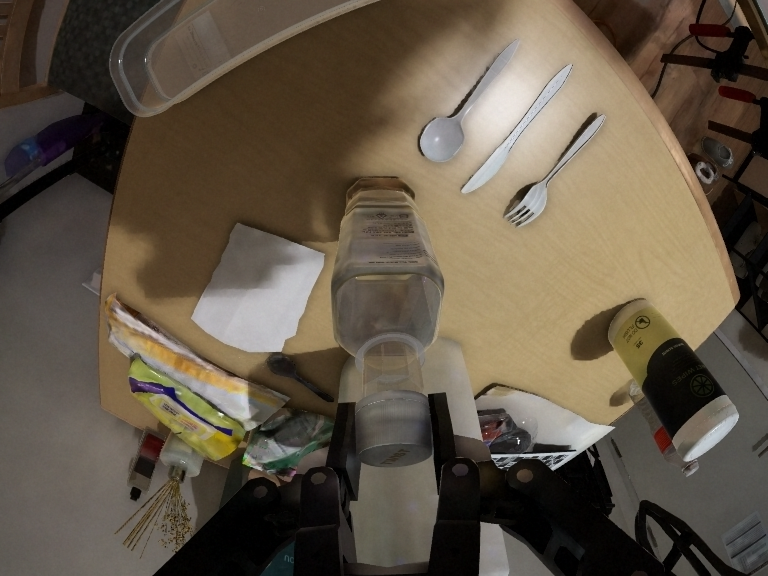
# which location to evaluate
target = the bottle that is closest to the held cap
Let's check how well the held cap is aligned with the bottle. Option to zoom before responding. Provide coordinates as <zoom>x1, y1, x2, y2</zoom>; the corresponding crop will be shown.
<zoom>330, 350, 460, 480</zoom>
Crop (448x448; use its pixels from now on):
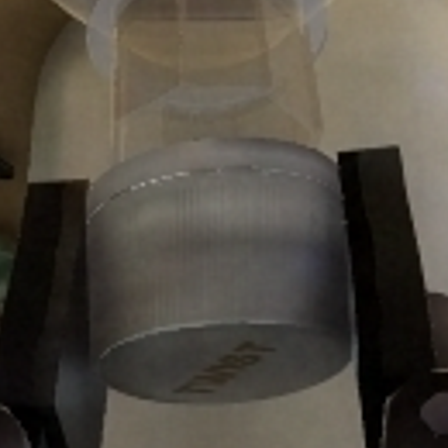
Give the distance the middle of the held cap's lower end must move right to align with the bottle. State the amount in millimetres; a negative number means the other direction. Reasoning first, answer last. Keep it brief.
Leading end at (215, 201), bottle at (215, 153)
Gap along the axis ≈ 4.7 mm
Pushed straight on, it lands at (214, 171)
Its miss has a component of 2.3 px left
Scale that way ≈ 8.26 px/mm
Offset = 2.3 / 8.26 = 0.3 mm
So: +0.3
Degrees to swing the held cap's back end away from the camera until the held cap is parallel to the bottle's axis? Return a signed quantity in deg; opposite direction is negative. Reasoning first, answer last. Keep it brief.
If it were straight, the held cap would be seen about 54° from end-on
It's seen about 63° from end-on
Its back end leans 63 - 54 = 9° farther from the camera, so its leading end points closer to the camera
So: -9
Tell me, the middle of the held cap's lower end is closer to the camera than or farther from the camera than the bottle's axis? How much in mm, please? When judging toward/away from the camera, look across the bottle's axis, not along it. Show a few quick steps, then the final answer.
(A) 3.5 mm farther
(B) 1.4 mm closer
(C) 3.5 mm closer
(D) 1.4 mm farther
Leading end at (215, 201), bottle at (215, 153)
Gap along the axis ≈ 4.7 mm
Pushed straight on, it lands at (214, 171)
Its miss has a component of 17.7 px farther from the camera
Scale that way ≈ 5.03 px/mm
Offset = 17.7 / 5.03 = 3.5 mm
So: A
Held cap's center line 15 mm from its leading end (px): (223, 315)
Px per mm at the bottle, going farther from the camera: 5.1
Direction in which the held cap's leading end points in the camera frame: [-0.04, -0.69, 0.73]
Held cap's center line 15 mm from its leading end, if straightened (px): (222, 306)
